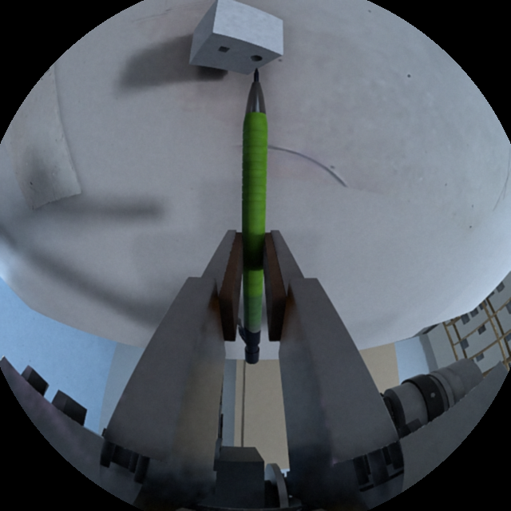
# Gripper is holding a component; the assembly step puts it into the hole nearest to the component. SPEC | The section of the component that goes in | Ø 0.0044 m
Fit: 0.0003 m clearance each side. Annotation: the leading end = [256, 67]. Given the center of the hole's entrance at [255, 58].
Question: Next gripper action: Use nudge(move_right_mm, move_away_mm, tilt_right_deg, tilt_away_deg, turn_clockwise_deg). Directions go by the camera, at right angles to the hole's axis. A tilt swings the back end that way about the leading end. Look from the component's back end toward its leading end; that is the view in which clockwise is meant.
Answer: nudge(-0.4, -4.0, 0, 1, 0)
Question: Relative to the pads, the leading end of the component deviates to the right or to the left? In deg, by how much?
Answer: 0.5° right
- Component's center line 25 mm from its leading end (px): [255, 119]
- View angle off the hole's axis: 56.8°
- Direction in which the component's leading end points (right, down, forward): [0.02, -0.91, -0.41]
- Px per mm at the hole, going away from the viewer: 1.2
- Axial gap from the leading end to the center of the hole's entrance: 2.8 mm
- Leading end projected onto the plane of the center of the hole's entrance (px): [256, 63]
